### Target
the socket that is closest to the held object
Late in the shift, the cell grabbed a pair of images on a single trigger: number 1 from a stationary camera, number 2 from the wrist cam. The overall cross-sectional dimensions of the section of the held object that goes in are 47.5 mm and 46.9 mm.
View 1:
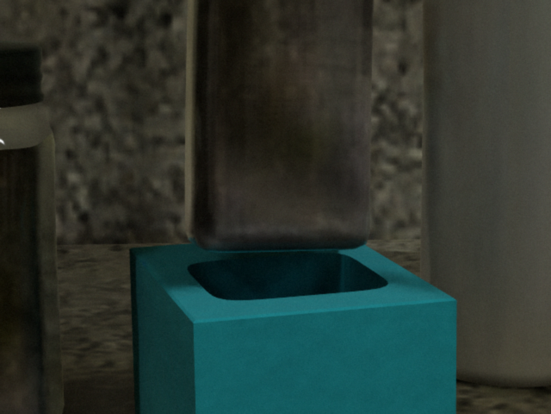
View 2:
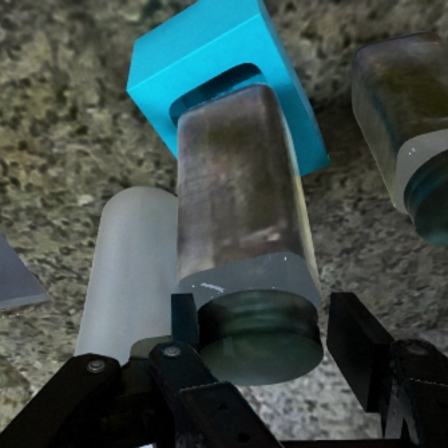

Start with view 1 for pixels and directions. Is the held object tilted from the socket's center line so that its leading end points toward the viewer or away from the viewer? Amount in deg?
7 degrees toward
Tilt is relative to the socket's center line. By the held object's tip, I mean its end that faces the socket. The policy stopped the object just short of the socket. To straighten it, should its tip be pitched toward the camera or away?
Its tip should be pitched away from the camera.
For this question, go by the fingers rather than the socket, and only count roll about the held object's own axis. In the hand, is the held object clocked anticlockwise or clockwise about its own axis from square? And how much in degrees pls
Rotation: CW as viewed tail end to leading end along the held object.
26 degrees anticlockwise
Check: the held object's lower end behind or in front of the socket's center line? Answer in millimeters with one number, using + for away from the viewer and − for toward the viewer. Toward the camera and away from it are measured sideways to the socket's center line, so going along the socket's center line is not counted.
0
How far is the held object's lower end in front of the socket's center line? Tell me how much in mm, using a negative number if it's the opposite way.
0
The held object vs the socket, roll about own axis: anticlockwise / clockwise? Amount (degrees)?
6 degrees clockwise
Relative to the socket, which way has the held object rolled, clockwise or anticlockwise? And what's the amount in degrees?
6 degrees clockwise
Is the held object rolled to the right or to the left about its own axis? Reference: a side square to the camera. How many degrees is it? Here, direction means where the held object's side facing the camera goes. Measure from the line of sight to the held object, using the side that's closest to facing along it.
9 degrees right
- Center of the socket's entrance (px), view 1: (284, 275)
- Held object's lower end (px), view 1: (274, 245)
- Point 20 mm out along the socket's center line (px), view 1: (283, 202)
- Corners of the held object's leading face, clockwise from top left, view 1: (183, 240), (339, 237), (375, 250), (200, 254)
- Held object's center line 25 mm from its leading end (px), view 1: (273, 153)
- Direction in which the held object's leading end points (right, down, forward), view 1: [0.01, 1.00, 0.05]
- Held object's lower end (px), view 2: (236, 130)
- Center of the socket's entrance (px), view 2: (229, 121)
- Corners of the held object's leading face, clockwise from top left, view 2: (172, 112), (268, 74), (294, 147), (209, 175)
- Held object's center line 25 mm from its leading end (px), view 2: (241, 167)
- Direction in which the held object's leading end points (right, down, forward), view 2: [-0.02, -0.80, 0.60]
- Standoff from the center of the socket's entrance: 8 mm
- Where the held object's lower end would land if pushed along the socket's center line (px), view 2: (234, 120)
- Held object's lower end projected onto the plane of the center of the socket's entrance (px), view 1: (275, 274)
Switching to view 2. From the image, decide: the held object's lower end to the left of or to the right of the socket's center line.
Right
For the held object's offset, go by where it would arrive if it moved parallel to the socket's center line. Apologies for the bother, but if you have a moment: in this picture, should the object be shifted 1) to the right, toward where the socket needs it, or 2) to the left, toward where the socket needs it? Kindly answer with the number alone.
2
